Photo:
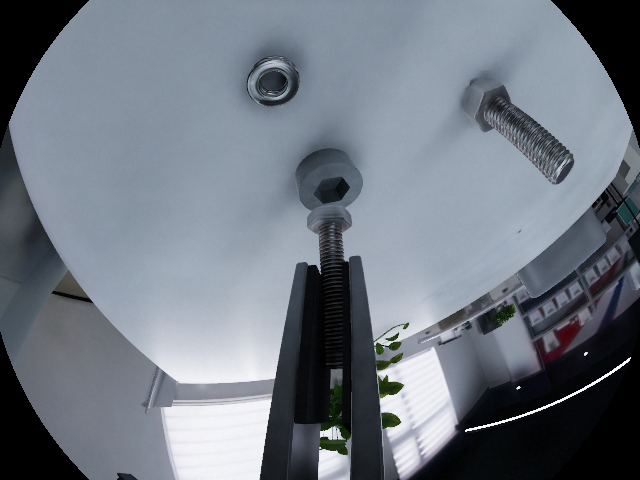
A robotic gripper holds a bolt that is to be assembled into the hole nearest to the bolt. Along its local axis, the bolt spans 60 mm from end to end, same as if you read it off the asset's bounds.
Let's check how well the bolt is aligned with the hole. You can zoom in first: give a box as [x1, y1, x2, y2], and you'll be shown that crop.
[210, 150, 490, 430]
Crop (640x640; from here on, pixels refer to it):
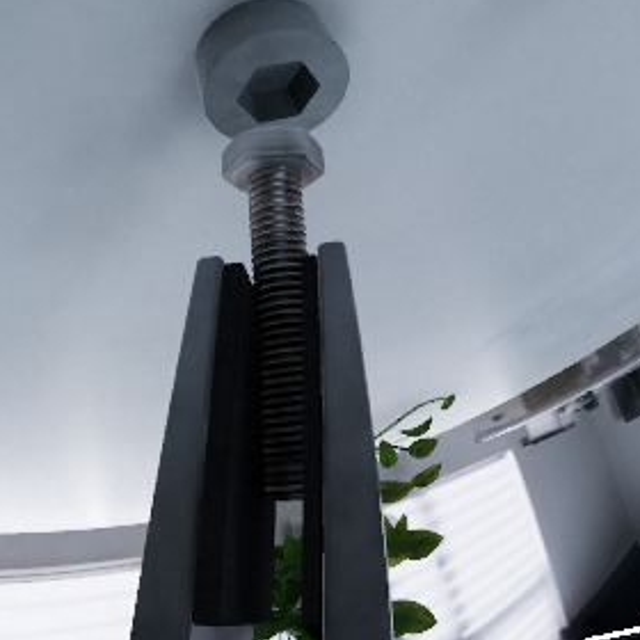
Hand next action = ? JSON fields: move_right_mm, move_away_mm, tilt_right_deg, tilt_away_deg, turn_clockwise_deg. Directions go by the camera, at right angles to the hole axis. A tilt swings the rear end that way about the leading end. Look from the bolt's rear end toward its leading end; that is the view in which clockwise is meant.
{"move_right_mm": 5.3, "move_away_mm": 9.5, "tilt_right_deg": 13, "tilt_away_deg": -9, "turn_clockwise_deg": 0}
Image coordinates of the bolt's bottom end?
[272, 148]
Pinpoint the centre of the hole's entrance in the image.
[279, 93]
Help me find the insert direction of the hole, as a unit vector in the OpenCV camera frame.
[-0.23, -0.79, 0.56]
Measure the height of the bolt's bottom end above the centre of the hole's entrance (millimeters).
22
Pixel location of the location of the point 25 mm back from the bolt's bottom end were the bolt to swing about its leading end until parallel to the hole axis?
[312, 266]
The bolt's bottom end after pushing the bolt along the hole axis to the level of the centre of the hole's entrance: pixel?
[244, 71]
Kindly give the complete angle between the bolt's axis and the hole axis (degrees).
16.1
